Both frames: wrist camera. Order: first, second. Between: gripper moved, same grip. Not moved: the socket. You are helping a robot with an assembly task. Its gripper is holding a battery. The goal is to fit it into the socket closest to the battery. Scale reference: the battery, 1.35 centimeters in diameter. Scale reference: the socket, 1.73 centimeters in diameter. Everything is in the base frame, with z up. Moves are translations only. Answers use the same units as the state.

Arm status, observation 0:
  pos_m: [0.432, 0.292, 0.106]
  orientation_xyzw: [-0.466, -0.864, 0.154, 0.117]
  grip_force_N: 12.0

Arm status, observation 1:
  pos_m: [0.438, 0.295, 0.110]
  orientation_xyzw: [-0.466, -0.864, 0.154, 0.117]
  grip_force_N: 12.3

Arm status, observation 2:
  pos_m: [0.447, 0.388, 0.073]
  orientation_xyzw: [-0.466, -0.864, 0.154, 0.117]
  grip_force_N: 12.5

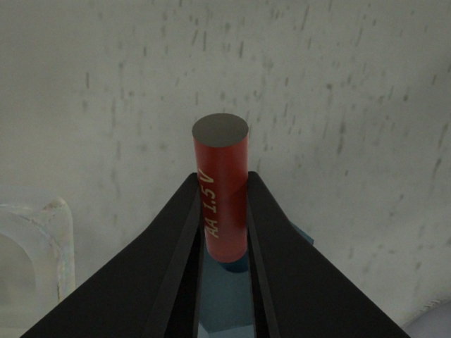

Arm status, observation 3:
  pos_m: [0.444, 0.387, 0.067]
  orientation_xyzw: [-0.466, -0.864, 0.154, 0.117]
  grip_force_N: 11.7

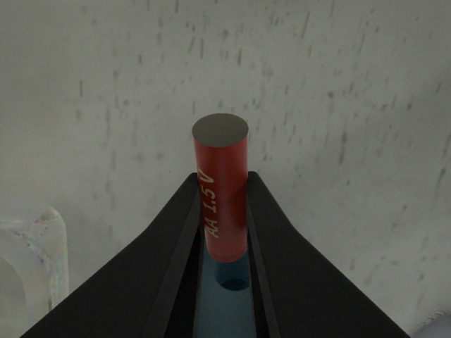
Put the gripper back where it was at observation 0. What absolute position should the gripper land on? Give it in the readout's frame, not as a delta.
[0.432, 0.292, 0.106]
